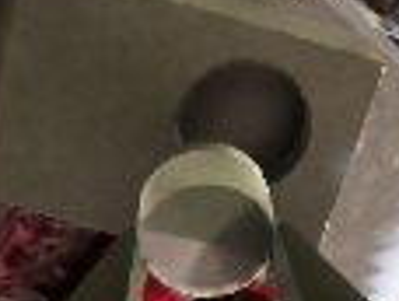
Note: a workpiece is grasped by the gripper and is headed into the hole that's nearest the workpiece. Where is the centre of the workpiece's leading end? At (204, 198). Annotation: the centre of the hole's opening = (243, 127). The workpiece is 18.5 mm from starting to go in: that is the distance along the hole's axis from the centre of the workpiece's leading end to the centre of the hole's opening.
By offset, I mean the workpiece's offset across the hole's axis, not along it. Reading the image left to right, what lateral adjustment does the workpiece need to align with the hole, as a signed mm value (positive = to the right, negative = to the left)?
+7.2 mm
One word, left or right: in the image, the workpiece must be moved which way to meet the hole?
right
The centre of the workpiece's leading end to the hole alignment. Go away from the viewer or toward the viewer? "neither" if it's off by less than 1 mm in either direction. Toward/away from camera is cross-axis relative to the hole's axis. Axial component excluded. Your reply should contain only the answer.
toward
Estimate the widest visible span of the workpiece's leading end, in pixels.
125 px
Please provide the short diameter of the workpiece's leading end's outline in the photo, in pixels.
110 px
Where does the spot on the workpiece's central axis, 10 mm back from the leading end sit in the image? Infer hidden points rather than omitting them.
(206, 233)
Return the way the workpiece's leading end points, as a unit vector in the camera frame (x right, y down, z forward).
[-0.10, -0.30, 0.95]
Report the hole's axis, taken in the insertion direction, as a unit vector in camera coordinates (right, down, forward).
[-0.08, -0.23, 0.97]
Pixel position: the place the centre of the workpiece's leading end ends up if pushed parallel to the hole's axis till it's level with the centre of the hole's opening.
(203, 154)
